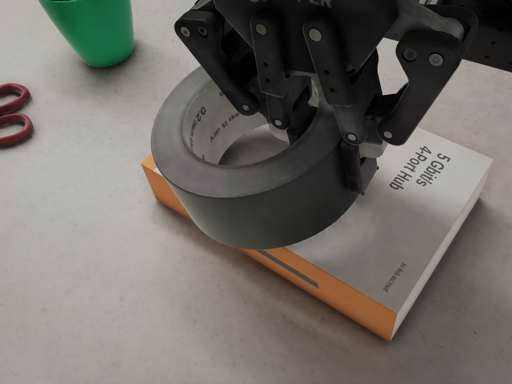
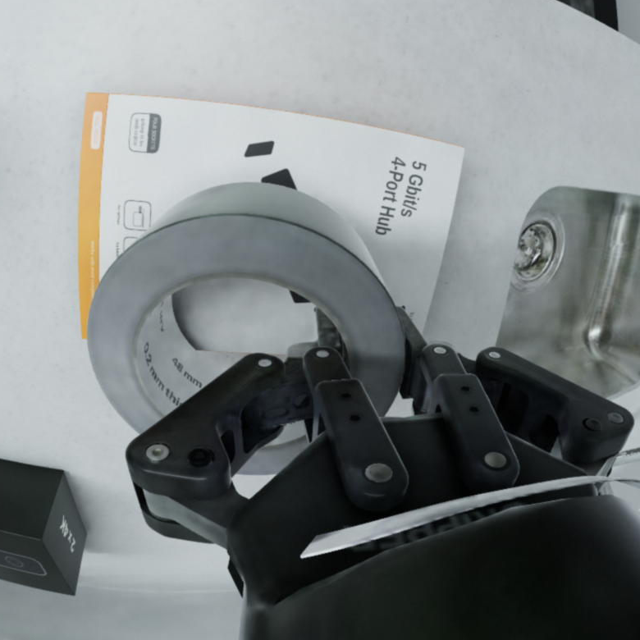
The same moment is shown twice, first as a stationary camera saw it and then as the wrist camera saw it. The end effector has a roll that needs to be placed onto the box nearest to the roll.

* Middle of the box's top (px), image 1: (310, 161)
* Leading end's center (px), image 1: (273, 167)
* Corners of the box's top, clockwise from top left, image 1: (139, 163), (251, 55), (495, 158), (397, 315)
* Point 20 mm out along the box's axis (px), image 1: (310, 141)
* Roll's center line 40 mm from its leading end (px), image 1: (254, 122)
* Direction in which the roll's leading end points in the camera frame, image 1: [0.29, 0.58, 0.76]
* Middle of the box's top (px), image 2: (273, 242)
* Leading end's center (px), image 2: (252, 308)
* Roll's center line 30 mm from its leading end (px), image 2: (246, 344)
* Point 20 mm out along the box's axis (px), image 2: (280, 254)
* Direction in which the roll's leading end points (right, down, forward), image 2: [0.03, -0.34, 0.94]
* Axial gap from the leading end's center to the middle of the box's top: 18 mm
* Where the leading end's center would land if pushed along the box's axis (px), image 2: (249, 293)
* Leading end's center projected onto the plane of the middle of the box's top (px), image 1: (275, 184)
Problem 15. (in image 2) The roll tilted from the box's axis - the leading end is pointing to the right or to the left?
Right
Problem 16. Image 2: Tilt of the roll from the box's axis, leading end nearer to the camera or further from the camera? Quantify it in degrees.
0°
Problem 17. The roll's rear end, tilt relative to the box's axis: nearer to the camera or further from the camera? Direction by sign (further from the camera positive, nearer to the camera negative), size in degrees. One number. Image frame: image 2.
0
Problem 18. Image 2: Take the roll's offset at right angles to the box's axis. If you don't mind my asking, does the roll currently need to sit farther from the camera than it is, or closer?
closer
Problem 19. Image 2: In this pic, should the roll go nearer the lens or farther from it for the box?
Nearer
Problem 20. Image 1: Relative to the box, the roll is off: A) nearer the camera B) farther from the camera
A
